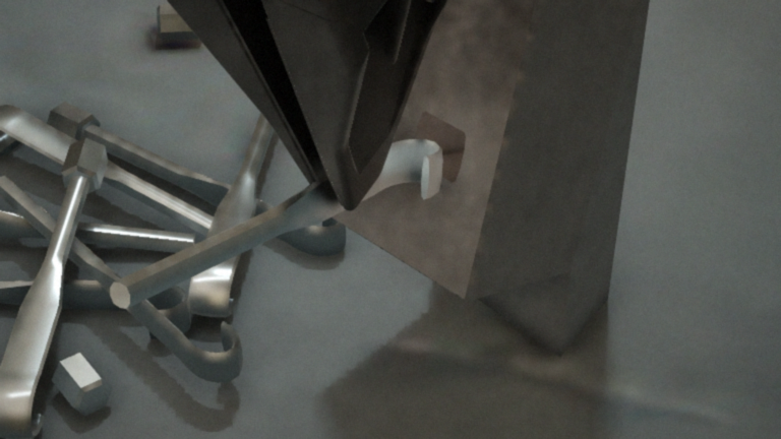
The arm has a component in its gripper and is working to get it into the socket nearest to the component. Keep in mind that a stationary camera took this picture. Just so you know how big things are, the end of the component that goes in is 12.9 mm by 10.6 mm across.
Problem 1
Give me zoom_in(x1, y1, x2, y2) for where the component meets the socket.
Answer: zoom_in(240, 30, 500, 290)
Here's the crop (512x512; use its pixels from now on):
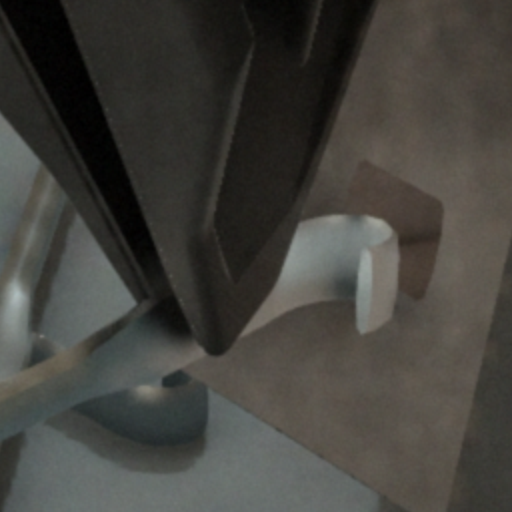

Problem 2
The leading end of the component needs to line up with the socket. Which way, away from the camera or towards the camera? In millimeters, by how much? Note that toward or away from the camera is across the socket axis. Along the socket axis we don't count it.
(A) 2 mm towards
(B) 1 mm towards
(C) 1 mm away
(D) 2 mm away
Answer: A

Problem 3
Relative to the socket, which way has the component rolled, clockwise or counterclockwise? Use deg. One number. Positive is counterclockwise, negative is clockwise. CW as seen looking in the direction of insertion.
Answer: 7

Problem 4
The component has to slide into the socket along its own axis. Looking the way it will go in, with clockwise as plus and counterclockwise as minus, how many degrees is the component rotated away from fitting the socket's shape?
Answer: -7°

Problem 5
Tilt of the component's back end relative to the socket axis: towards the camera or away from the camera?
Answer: Towards

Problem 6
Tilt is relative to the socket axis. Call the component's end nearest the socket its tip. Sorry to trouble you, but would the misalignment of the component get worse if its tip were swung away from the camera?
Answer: Yes

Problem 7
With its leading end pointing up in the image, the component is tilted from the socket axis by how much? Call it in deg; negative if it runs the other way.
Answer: 9

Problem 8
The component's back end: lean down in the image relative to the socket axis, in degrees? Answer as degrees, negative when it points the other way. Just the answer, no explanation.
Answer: 9

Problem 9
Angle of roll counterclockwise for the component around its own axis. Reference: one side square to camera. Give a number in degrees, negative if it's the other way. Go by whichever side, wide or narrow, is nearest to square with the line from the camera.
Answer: -36

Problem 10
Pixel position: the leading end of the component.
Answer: (377, 258)

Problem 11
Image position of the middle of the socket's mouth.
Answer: (390, 229)

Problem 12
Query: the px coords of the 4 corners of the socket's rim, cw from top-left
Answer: (356, 155), (448, 205), (425, 305), (335, 253)

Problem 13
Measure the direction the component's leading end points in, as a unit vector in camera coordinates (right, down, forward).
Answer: [0.57, -0.29, 0.77]

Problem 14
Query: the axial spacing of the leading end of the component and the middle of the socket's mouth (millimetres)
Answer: 1 mm

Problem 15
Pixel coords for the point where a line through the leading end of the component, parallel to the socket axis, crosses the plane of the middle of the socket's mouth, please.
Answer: (381, 257)
